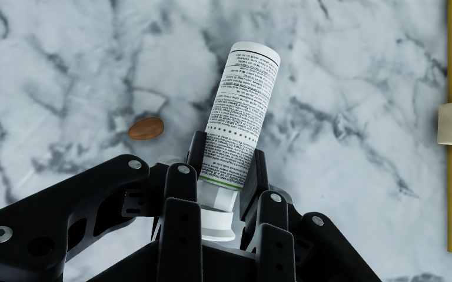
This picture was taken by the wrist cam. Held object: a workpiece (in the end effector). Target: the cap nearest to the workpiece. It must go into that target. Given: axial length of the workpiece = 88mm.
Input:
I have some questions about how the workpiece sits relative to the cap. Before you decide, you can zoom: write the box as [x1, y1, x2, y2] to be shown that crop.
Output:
[140, 70, 320, 250]
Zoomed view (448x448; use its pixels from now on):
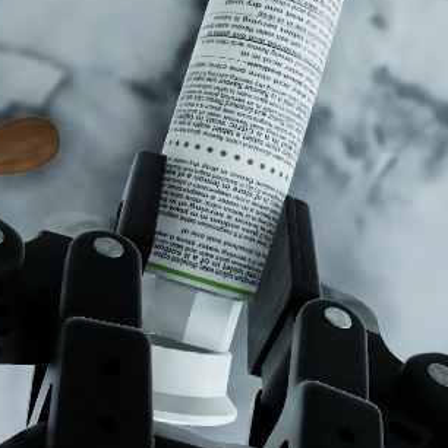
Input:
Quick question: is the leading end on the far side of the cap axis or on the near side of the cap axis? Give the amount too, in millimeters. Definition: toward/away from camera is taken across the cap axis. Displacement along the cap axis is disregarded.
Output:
Hard to tell from this view: probably between 7.0 mm to the near side and 7.0 mm to the far side. I'd look again from closer, or from another side.
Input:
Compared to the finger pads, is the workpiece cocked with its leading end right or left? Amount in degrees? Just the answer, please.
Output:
0.7° right
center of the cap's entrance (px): (165, 341)
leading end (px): (175, 335)
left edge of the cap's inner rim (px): (107, 330)
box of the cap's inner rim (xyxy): [108, 329, 223, 354]
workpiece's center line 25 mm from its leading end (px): (209, 223)
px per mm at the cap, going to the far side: 0.5
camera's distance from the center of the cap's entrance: 17.0 cm
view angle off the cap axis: 84.6°
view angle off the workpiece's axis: 84.5°
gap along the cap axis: 1.6 mm
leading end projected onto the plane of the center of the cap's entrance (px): (174, 342)
